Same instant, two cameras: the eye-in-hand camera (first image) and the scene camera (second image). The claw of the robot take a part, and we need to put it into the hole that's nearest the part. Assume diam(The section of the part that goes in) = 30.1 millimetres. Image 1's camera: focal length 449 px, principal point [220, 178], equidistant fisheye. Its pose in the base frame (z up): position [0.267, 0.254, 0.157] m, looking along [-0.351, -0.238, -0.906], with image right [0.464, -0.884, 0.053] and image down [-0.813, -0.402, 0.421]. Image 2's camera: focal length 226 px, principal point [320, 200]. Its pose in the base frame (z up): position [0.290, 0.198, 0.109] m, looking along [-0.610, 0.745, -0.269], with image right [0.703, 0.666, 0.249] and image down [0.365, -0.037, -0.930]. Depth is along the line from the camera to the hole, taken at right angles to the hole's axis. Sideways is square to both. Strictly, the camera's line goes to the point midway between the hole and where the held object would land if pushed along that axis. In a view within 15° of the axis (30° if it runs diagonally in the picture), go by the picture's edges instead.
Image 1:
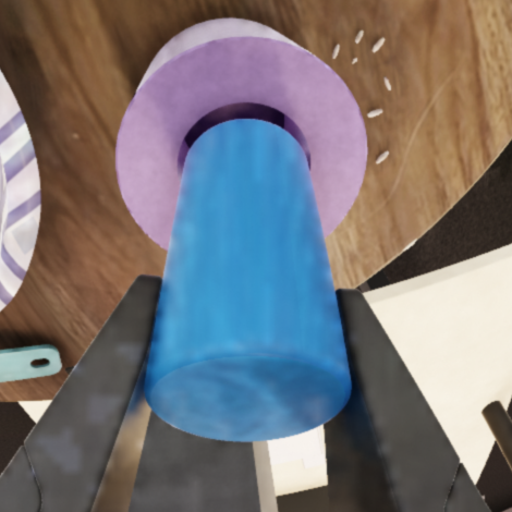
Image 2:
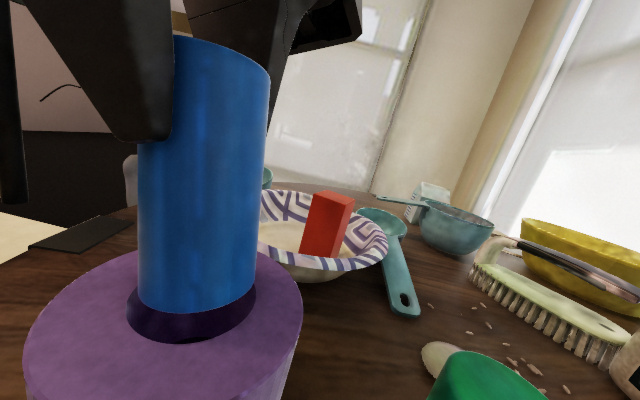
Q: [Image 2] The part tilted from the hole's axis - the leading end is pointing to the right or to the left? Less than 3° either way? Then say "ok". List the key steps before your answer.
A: Leading end at [202, 282]
50 mm back along its center line: [208, 106]
If it were straight, that would be at [225, 106]
The difference has a component of 18.0 px to the left
At about 4.54 px/mm, that's 18.0 / 4.54 = 4.0 mm
Its rear end leans asin(4.0 / 50) = 5° that way, so its leading end points to the right
Final answer: right
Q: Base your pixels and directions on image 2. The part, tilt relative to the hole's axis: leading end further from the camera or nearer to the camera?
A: nearer
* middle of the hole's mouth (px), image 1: [244, 167]
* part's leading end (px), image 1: [246, 172]
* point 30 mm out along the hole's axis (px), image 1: [261, 230]
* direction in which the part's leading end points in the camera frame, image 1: [0.03, -0.57, 0.82]
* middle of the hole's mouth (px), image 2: [199, 293]
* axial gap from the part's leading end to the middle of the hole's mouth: 4.1 mm
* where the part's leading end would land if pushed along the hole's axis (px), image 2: [200, 293]
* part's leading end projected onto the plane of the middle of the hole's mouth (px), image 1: [244, 165]
